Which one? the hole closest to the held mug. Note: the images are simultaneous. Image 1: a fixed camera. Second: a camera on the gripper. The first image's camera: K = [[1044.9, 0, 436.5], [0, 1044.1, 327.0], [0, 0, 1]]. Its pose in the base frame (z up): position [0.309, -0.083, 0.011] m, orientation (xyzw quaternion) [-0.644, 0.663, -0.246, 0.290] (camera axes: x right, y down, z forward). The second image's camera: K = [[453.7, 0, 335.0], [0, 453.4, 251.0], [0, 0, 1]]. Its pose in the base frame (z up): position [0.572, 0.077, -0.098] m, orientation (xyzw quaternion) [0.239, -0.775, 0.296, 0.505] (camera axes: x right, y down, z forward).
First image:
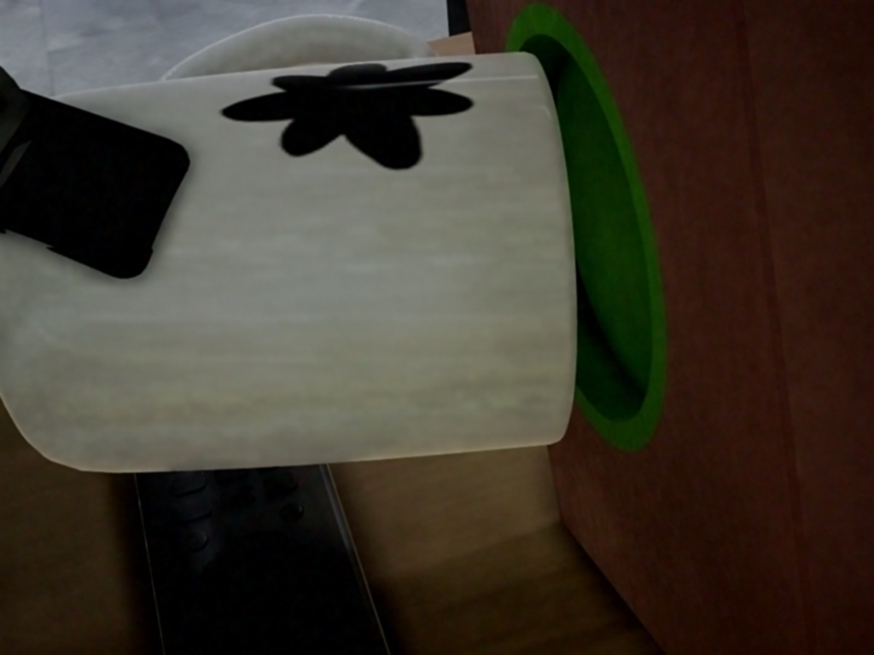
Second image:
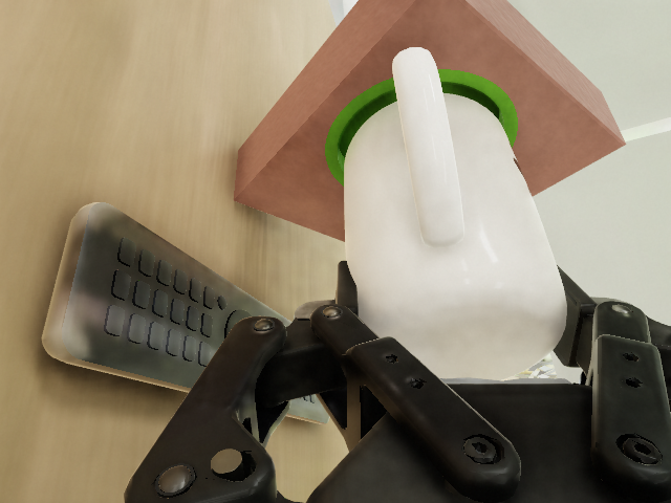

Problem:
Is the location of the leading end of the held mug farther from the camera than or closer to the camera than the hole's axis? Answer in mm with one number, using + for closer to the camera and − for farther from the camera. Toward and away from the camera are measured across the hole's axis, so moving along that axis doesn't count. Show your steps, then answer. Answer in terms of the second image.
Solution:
The second image: leading end at (423, 164), hole at (419, 149)
The first image: leading end at (542, 250), hole at (570, 233)
Let g be the gap along the axis, d the offset away from the second image's camera, and s the offset to the right in the second image
s ≈ 0.9 mm
In the second image it looks 7.1 mm out along the axis: 0.75 g + 0.66 d = 7.1
In the first image it looks 5.7 mm out along the axis: 0.96 g - 0.18 d - 0.21 s = 5.7
Solving: g = 6.7 mm, d = 3.1 mm
=> -3.1
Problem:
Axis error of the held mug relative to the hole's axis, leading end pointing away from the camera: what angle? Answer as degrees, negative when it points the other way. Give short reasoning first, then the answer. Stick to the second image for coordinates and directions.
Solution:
Leading end at (423, 164)
50 mm back along its center line: (440, 249)
If it were straight, that would be at (440, 263)
The difference has a component of 11.9 px closer to the camera
At about 1.25 px/mm, that's 11.9 / 1.25 = 9.5 mm
Its back end leans asin(9.5 / 50) = 11° that way, so its leading end points farther from the camera
=> 11
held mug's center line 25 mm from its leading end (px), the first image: (406, 260)
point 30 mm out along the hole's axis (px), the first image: (415, 270)
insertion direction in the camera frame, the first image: [0.96, -0.24, 0.14]
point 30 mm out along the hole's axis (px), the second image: (428, 203)
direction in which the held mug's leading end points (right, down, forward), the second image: [0.00, -0.75, 0.66]
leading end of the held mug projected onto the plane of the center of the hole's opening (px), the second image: (422, 153)
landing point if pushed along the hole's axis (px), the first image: (576, 241)
